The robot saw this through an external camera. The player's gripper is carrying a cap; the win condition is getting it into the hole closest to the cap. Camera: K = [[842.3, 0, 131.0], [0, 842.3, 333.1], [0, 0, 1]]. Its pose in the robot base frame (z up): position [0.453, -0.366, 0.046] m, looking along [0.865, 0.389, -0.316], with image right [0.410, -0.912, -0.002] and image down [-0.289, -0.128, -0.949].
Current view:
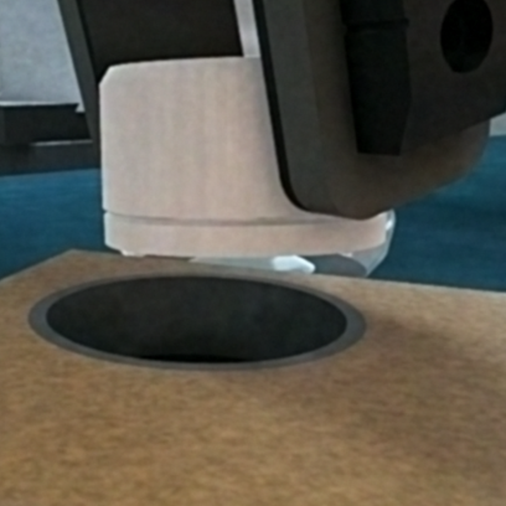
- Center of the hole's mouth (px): (194, 313)
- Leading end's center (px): (242, 242)
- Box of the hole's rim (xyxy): [45, 276, 347, 363]
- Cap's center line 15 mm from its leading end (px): (243, 112)
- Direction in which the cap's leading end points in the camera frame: [0.03, 0.97, 0.26]
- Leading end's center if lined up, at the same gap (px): (196, 236)
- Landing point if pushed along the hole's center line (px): (239, 321)
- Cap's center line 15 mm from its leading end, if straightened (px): (247, 112)
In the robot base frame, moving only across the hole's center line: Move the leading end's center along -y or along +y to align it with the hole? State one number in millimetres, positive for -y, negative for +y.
-6.3
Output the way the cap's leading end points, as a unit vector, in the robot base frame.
[-0.04, -0.05, -1.00]
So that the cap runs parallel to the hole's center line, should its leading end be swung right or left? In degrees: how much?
2 deg left
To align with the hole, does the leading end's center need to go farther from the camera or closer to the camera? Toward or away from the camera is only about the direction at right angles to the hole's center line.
Farther
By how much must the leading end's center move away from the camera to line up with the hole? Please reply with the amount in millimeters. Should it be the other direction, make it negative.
3.2
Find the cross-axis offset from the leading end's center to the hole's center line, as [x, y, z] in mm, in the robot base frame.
[1.3, 6.3, 0.0]
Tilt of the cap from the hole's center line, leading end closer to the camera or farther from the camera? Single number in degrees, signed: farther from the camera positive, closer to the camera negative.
-3
